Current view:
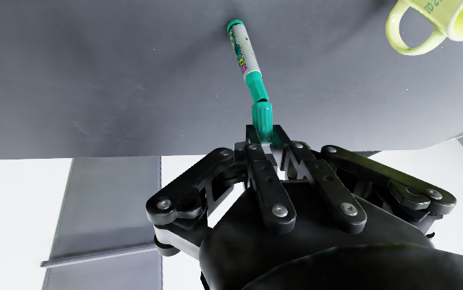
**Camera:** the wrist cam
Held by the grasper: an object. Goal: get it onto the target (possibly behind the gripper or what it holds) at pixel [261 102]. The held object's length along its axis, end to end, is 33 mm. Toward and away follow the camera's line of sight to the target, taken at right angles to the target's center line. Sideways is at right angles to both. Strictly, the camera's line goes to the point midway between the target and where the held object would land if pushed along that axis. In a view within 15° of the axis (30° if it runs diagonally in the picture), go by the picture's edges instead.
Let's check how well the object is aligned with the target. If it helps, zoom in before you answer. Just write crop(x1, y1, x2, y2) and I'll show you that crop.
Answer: crop(210, 70, 310, 170)
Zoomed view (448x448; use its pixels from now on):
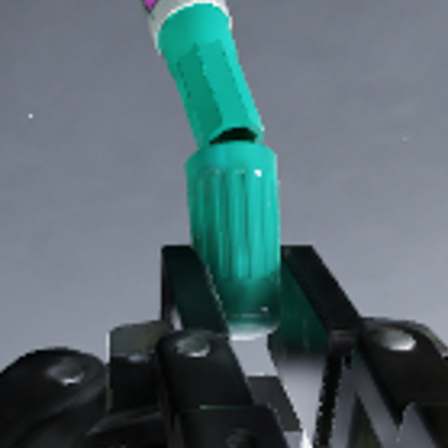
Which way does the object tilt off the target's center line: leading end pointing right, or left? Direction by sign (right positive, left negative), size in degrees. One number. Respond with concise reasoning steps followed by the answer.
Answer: Leading end at (229, 161)
30 mm back along its center line: (239, 316)
If it were straight, that would be at (275, 294)
The difference has a component of 42.2 px left
At about 5.77 px/mm, that's 42.2 / 5.77 = 7.3 mm
Its back end leans asin(7.3 / 30) = 14° that way, so its leading end points right
So: 14
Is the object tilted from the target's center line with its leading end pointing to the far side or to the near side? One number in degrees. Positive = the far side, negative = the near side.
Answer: -12
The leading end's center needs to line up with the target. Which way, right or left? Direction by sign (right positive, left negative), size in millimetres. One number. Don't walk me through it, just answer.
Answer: 1.5
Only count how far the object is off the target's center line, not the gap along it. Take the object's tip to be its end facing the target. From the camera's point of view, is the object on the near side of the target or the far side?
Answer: The near side.
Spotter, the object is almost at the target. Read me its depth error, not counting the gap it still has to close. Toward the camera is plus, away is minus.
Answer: +2.1 mm
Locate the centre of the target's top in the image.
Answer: (232, 145)
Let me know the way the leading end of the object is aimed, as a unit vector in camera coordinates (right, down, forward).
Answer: [-0.02, -0.97, 0.25]
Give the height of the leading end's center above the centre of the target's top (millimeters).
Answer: 5.2 mm
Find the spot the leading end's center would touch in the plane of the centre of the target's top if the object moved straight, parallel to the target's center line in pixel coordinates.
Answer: (222, 141)
